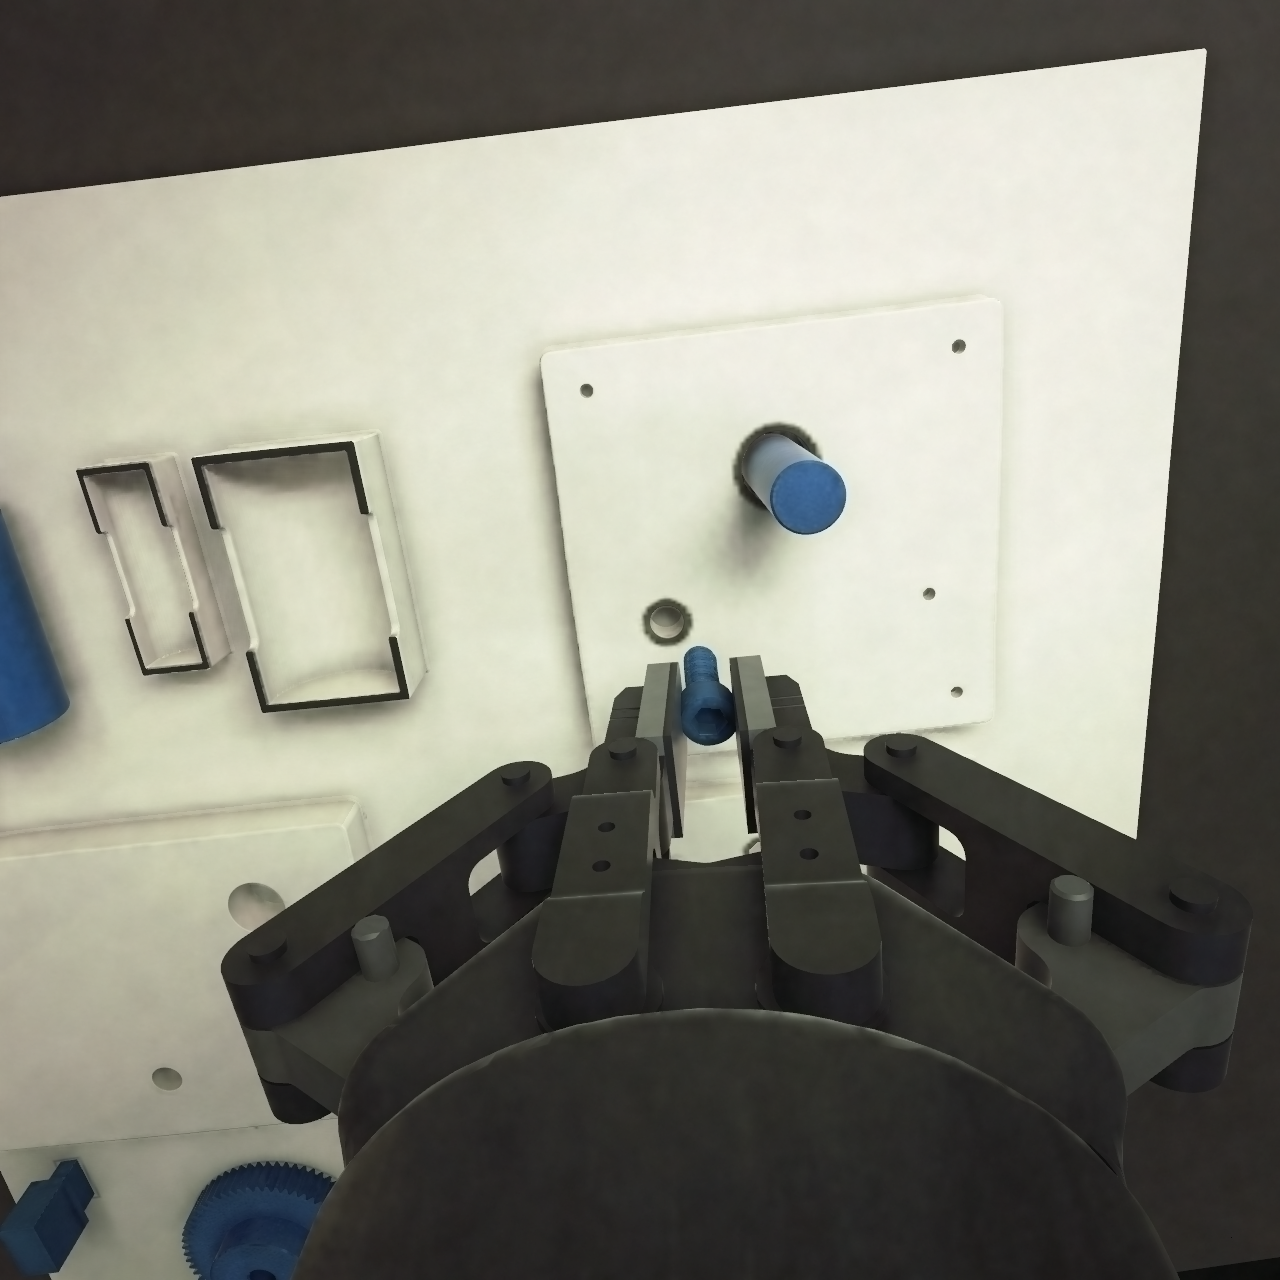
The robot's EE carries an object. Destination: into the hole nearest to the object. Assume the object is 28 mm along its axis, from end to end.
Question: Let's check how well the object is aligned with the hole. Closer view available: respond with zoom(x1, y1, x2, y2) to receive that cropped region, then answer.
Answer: zoom(590, 590, 760, 760)
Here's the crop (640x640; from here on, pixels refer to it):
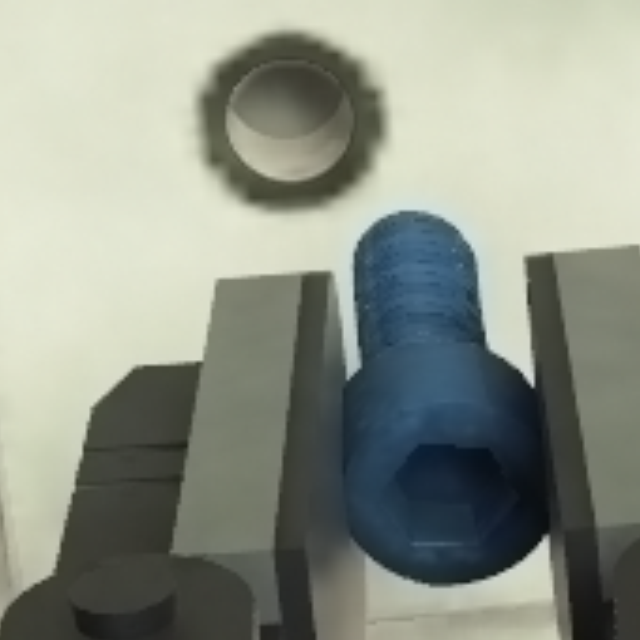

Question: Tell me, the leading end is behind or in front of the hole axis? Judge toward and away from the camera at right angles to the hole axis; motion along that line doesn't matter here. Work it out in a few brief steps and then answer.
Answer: Leading end at (413, 264), hole at (289, 123)
Gap along the axis ≈ 23.2 mm
Pushed straight in, it lands at (387, 146)
Its miss has a component of 40.0 px away from the viewer
Scale that way ≈ 13.46 px/mm
Offset = 40.0 / 13.46 = 3.0 mm
=> behind

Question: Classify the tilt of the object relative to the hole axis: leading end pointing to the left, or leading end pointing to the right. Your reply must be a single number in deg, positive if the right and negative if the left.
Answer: 1

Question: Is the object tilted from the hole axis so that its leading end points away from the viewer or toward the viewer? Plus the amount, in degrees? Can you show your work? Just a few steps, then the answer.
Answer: Leading end at (413, 264)
20 mm back along its center line: (438, 426)
If it were straight, that would be at (440, 387)
The difference has a component of 39.5 px away from the viewer
At about 15.71 px/mm, that's 39.5 / 15.71 = 2.5 mm
Its back end leans asin(2.5 / 20) = 7° that way, so its leading end points toward the viewer
=> toward, 7°
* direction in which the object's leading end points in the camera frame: [-0.01, -0.45, 0.89]
